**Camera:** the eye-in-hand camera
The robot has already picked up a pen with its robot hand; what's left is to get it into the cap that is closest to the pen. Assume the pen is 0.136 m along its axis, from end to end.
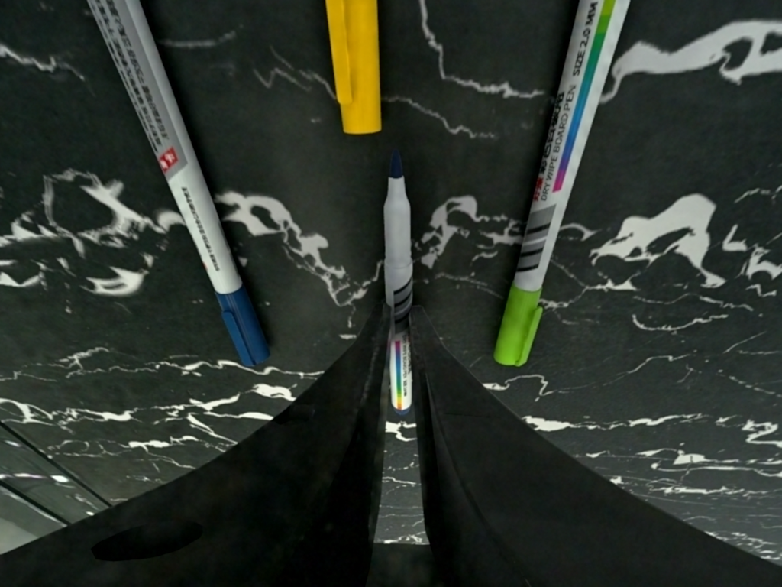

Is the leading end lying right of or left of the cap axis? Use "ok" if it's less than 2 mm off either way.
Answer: Right

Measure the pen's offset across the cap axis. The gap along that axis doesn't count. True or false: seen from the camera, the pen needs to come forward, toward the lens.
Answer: False

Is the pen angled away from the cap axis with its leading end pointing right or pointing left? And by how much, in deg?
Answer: 0 degrees

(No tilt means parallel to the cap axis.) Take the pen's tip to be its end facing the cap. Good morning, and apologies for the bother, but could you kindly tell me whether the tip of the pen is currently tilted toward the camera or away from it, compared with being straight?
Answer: Toward
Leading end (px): (395, 149)
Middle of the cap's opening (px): (362, 130)
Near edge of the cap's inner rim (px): (361, 133)
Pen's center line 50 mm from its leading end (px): (398, 289)
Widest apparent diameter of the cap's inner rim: 32 px
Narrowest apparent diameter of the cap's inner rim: 5 px
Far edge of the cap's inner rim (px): (363, 128)
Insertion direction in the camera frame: [-0.03, -0.81, -0.58]
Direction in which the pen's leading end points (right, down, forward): [-0.04, -0.76, -0.65]
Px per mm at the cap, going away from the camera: 0.5
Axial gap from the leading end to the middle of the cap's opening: 4 mm
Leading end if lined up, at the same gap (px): (363, 144)
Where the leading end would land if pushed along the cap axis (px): (395, 134)
